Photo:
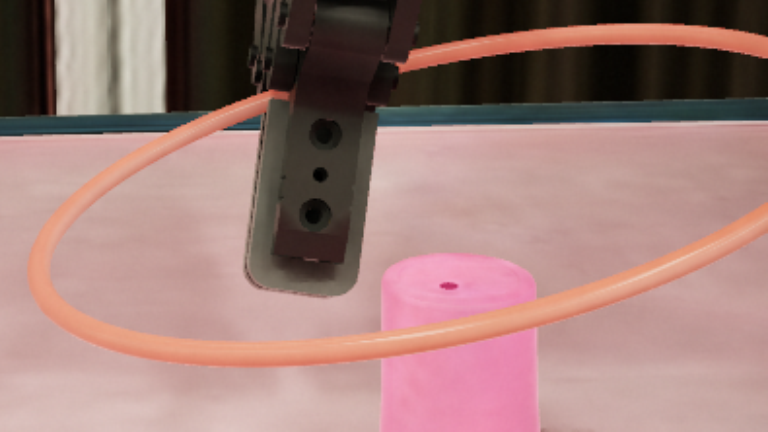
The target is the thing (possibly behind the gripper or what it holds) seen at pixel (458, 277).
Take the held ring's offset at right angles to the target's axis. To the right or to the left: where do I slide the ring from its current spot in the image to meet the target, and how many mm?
To the right, 4.7 mm
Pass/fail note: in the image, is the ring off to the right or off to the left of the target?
Off to the left
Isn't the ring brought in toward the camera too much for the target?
Yes
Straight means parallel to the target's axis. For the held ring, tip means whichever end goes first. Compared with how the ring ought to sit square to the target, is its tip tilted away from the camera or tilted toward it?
Away from the camera
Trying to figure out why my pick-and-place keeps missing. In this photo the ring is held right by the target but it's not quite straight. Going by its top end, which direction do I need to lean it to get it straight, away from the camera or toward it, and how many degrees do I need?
Away from the camera, 2°
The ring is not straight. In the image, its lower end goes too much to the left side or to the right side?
right
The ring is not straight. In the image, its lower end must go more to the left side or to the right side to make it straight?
left
